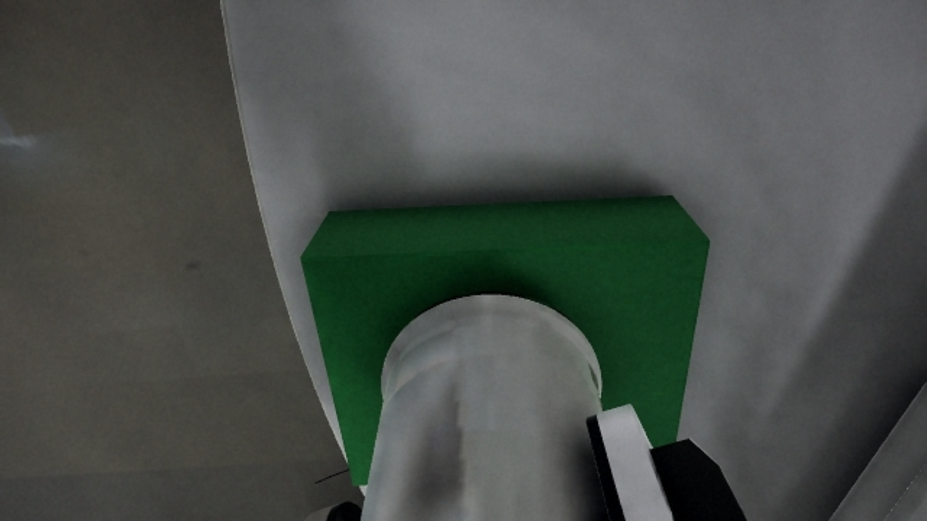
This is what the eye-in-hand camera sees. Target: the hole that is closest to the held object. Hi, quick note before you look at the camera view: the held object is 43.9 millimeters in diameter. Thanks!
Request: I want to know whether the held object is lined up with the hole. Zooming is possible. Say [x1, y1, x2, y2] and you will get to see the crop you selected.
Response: [180, 11, 690, 521]
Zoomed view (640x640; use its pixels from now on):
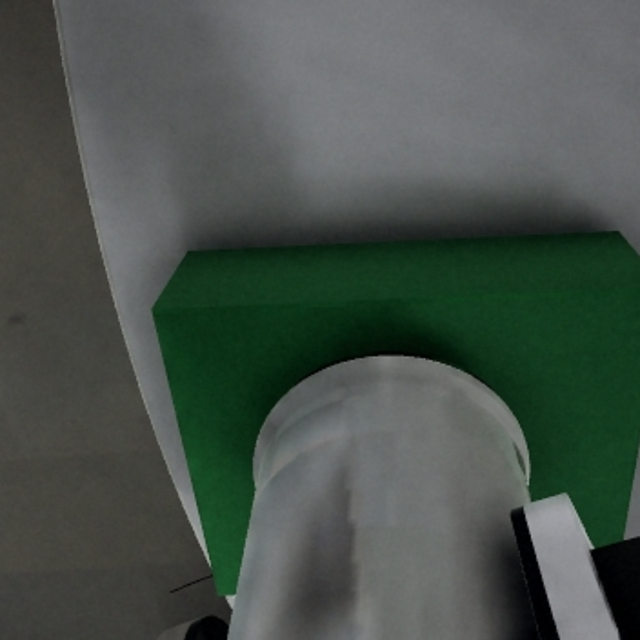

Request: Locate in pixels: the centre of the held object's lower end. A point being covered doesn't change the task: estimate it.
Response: (390, 466)

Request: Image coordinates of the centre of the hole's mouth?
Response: (390, 461)

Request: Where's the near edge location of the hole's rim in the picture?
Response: (387, 350)

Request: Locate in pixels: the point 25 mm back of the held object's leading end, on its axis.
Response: (392, 596)

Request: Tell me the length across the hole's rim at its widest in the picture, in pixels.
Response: 259 px

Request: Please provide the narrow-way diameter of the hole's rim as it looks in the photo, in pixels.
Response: 202 px

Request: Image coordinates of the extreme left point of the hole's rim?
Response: (261, 462)

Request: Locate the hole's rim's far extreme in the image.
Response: (391, 553)

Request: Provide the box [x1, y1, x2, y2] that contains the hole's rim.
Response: [261, 350, 520, 553]

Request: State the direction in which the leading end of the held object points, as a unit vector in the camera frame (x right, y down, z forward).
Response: [0.03, -0.48, 0.87]

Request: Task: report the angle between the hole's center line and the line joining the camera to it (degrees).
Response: 40.6 deg

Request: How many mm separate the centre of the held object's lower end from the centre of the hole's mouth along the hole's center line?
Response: 8.3 mm

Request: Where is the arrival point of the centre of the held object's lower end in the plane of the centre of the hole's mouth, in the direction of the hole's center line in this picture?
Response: (389, 433)

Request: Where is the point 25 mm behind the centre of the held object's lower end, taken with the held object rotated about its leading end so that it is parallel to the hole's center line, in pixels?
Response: (392, 594)

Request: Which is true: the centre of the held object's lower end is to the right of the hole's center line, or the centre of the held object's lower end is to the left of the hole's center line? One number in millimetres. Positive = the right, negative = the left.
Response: 0.0

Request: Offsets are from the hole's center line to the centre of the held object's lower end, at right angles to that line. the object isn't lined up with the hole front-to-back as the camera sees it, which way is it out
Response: forward, toward the camera

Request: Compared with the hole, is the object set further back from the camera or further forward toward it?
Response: Further forward

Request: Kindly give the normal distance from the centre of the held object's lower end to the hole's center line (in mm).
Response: 6.2 mm
